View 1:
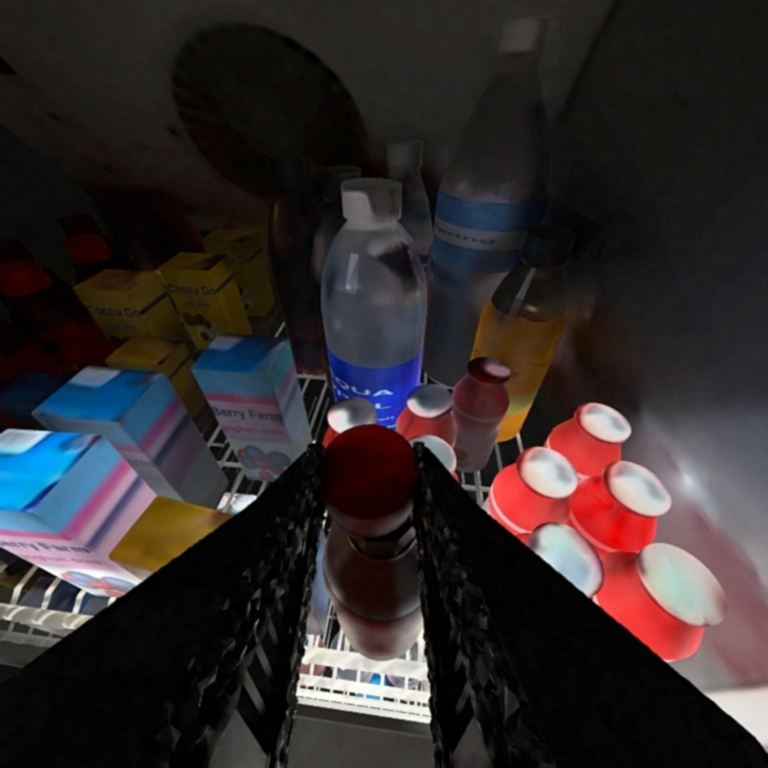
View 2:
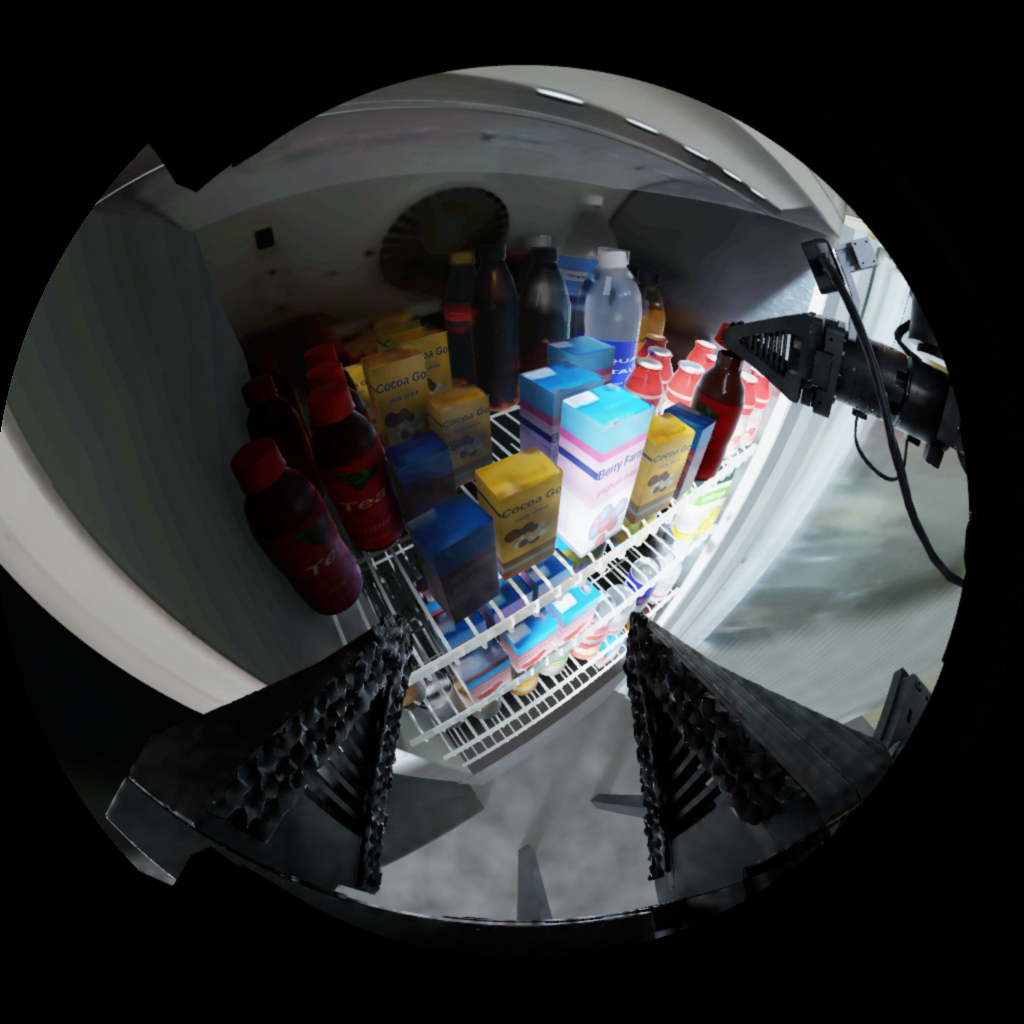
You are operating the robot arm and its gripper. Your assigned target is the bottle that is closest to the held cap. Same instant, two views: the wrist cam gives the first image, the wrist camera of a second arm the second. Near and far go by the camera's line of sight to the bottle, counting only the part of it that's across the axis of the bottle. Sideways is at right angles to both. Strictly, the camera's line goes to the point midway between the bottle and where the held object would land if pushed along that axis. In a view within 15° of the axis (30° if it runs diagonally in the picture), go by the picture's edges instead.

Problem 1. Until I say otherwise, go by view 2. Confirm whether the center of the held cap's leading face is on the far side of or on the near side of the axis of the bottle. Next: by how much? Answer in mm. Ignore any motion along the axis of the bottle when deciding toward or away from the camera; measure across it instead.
near side, 3.2 mm

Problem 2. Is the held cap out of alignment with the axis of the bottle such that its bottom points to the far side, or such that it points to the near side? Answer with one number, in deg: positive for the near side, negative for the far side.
-1.8

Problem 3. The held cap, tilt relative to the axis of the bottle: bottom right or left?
left

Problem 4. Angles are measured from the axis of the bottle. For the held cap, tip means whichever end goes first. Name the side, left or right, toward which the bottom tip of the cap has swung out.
left
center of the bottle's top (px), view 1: [381, 505]
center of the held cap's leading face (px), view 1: [369, 485]
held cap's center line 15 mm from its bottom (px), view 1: [369, 467]
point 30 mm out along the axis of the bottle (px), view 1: [382, 453]
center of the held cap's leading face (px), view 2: [729, 345]
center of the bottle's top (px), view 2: [731, 354]
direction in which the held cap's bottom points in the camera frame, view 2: [-0.11, 0.59, 0.80]
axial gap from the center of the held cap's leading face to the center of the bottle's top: 8.2 mm
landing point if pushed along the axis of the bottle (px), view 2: [727, 354]
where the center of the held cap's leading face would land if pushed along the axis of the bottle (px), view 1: [370, 498]
